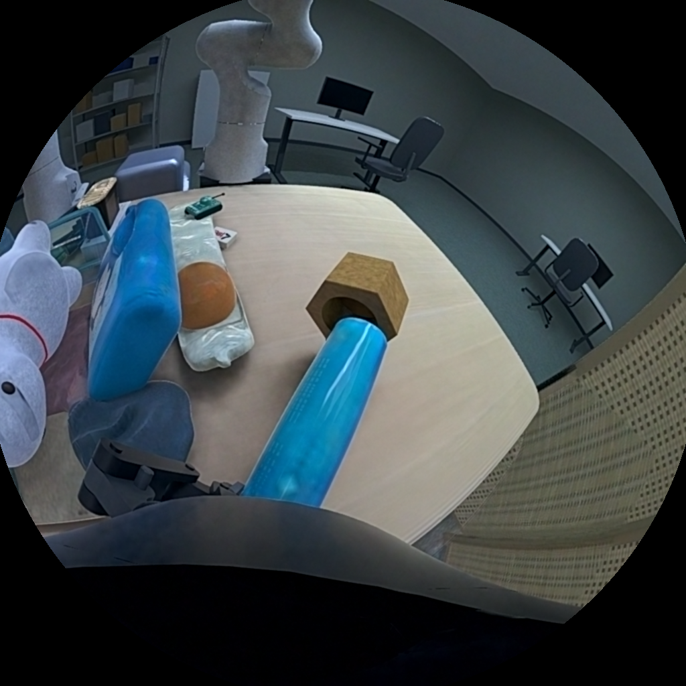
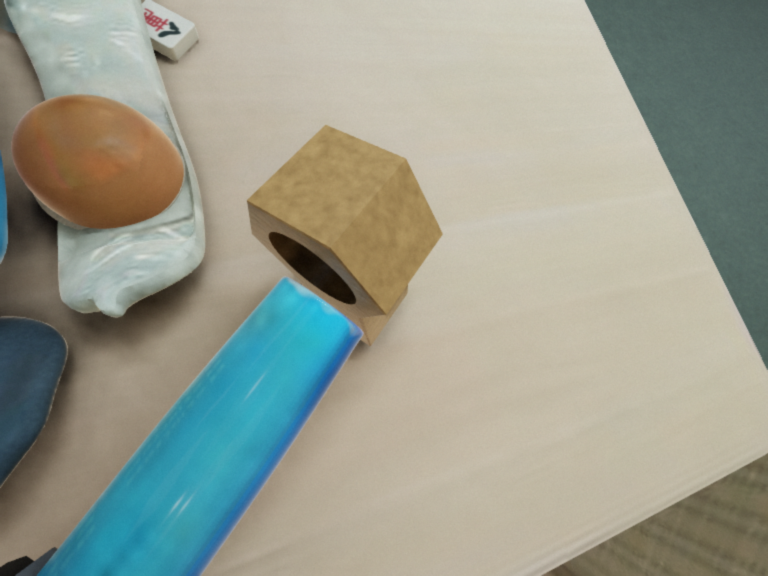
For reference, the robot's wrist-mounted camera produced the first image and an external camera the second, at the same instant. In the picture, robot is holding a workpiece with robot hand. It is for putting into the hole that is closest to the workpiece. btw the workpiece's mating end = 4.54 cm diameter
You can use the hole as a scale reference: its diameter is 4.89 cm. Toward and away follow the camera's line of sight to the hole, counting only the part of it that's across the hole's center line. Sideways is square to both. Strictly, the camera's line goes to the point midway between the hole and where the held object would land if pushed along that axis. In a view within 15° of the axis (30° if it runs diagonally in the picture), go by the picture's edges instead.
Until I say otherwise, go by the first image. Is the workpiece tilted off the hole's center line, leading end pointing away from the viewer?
No
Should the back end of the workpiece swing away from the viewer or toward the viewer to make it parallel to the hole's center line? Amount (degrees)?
6.4° toward
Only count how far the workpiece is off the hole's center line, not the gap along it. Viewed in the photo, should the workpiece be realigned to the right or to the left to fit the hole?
Left
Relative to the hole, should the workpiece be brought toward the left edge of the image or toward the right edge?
It should be brought toward the left edge.
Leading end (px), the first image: x=361, y=336
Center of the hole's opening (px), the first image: x=348, y=321
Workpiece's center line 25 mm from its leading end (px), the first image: x=349, y=362
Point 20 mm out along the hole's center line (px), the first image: x=339, y=338
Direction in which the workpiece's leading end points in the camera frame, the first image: [0.40, -0.76, 0.52]
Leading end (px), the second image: x=325, y=304
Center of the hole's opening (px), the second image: x=312, y=271
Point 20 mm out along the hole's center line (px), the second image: x=283, y=305
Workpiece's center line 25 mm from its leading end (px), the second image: x=289, y=352
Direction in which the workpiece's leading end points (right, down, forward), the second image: [0.56, -0.80, 0.21]
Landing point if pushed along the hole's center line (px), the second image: x=337, y=288
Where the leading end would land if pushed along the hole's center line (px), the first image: x=365, y=328
